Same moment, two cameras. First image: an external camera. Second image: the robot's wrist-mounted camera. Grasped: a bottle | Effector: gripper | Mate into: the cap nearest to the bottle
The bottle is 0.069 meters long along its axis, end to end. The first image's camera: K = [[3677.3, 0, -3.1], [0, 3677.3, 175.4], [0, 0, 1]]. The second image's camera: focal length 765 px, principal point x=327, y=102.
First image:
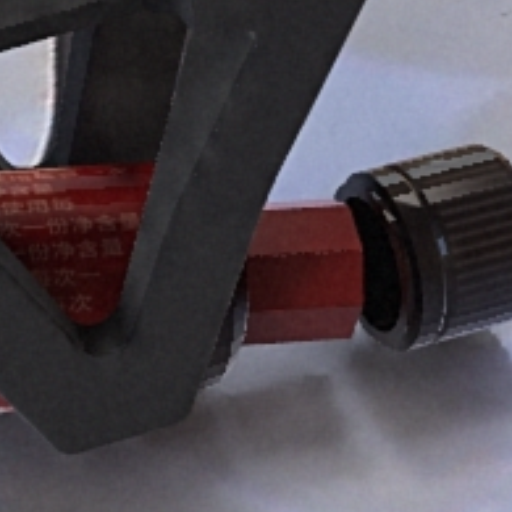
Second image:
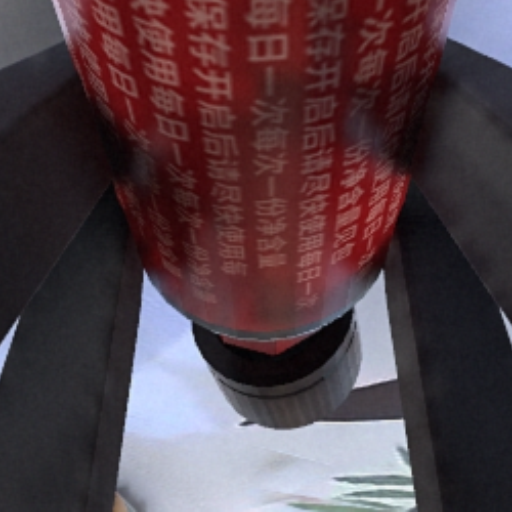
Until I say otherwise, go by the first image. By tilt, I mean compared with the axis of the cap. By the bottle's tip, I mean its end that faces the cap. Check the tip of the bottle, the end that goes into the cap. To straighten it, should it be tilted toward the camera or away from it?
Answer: Away from it
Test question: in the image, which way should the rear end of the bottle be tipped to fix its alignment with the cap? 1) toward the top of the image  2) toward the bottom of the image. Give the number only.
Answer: 2
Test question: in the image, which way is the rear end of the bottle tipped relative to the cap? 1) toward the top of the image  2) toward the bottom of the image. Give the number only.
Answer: 1
